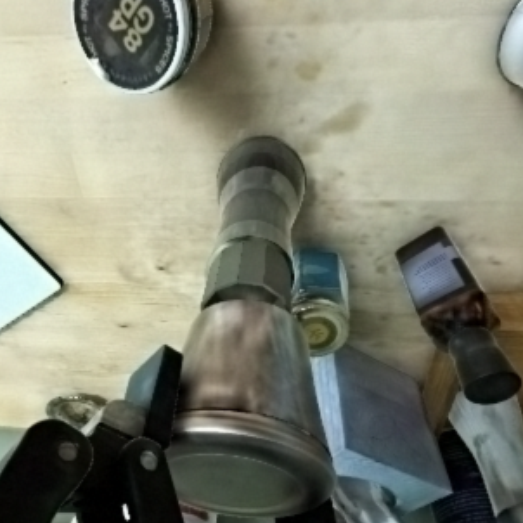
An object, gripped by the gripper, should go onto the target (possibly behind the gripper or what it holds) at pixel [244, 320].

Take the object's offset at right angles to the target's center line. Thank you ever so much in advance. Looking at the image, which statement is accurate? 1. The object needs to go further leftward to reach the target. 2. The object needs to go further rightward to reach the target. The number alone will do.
1

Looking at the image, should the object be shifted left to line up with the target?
Yes

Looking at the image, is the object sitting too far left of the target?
No

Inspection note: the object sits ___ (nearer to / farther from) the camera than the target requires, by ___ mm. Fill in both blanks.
Nearer to, 7.3 mm

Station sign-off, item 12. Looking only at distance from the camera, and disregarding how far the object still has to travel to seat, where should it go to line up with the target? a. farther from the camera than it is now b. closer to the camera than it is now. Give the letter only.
a

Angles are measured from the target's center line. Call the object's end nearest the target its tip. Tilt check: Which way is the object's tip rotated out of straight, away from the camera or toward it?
The tip is rotated 7° toward the camera.
